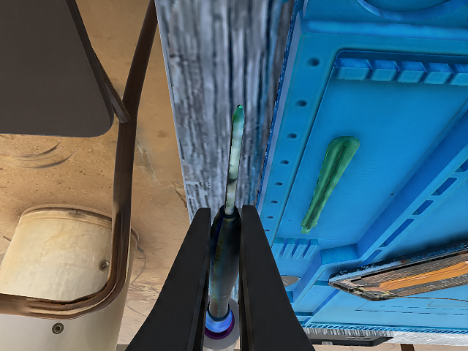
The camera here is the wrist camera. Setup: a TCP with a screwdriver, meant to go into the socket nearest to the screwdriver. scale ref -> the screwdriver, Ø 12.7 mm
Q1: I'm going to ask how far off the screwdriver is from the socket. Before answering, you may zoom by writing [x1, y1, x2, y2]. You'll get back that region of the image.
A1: [160, 251, 260, 351]
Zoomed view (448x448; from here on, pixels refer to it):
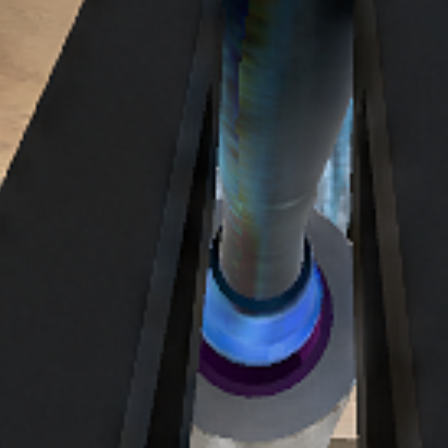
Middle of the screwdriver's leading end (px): (256, 299)
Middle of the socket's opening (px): (255, 312)
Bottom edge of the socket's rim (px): (253, 385)
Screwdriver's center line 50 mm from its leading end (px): (279, 84)
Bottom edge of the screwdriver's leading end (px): (254, 368)
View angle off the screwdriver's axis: 17°
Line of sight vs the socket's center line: 11°
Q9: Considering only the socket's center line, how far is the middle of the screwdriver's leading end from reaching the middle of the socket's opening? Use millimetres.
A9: Hard to tell when looking along the axis: probably 3 to 22 mm. A side view would settle it.
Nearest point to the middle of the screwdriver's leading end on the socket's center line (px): (257, 296)
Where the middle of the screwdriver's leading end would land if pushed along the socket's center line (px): (254, 315)
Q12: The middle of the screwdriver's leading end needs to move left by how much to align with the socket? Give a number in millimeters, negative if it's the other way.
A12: -0.1
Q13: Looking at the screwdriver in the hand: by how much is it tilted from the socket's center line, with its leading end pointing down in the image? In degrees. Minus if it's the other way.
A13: 6
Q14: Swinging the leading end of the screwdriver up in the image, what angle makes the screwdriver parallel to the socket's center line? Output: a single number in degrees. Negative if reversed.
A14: 6
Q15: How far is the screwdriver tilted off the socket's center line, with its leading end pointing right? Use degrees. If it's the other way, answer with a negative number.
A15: 0
